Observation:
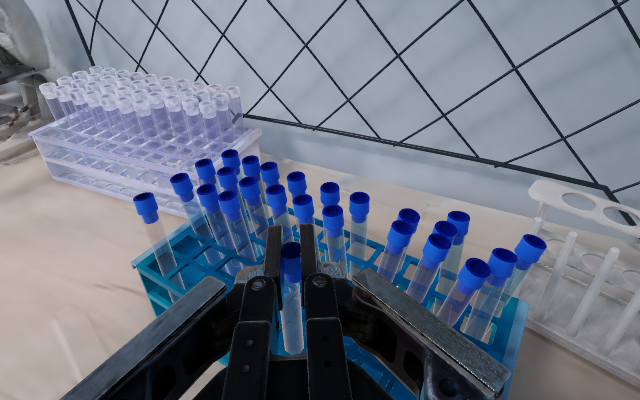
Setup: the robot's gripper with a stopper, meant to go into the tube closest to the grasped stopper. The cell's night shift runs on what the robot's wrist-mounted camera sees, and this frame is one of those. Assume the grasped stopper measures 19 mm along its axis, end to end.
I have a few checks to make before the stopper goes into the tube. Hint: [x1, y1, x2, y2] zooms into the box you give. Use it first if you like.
[240, 210, 340, 310]
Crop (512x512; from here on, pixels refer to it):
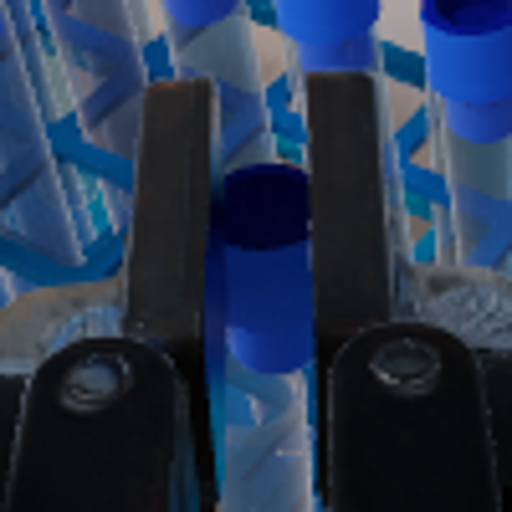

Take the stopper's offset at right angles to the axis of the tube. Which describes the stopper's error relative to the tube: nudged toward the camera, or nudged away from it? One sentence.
It's nudged away from the camera.

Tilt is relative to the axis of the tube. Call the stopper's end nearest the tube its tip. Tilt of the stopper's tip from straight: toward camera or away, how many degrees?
Toward, 4°
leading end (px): (277, 344)
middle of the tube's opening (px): (248, 389)
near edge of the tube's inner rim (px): (251, 427)
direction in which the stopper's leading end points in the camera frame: [0.02, 0.84, 0.55]
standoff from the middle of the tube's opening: 4.6 mm
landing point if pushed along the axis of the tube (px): (279, 374)
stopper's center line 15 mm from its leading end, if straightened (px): (269, 240)
